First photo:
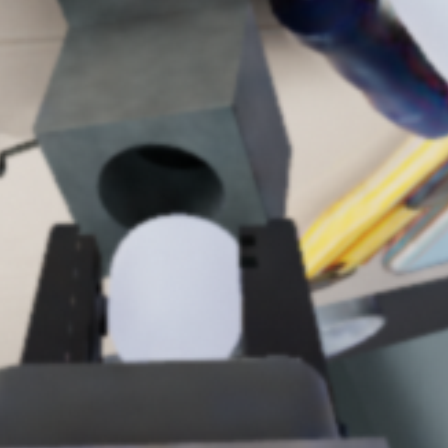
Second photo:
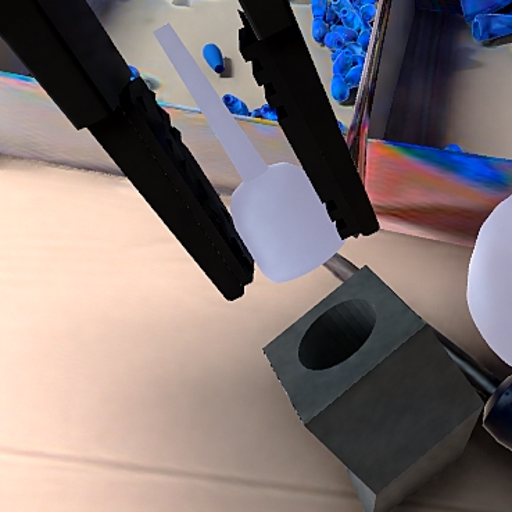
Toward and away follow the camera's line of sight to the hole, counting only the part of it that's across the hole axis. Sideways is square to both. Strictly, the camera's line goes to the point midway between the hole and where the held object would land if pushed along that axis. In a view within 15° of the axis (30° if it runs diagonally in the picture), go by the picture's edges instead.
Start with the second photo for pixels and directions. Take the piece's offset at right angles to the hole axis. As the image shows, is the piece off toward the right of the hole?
Yes
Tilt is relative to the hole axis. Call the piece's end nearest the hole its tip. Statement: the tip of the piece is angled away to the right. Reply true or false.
false
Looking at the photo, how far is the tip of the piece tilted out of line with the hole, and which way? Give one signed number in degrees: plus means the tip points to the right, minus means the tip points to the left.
-6°
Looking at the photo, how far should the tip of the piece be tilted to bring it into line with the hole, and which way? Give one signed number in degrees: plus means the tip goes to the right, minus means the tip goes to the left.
6°
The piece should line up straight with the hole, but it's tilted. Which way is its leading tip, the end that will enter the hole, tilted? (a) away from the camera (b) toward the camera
b
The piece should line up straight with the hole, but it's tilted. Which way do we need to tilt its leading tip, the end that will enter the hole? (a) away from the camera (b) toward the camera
a
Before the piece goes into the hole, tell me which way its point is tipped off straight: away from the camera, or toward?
Toward
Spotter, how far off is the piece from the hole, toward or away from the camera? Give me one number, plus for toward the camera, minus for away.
-1.1 mm
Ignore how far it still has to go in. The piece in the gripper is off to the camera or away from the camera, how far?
Away from the camera, 1.1 mm.
